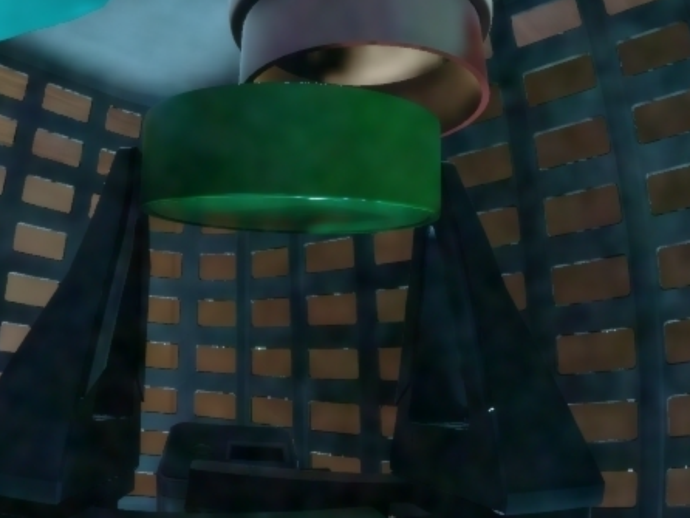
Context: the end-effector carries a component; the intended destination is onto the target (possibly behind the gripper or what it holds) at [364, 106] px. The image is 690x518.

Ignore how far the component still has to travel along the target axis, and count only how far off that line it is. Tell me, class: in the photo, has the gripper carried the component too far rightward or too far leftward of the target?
It has carried it too far leftward.

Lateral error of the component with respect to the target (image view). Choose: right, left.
Left

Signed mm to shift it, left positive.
-16.7 mm

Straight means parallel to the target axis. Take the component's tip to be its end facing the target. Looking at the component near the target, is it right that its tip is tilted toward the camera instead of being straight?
Yes
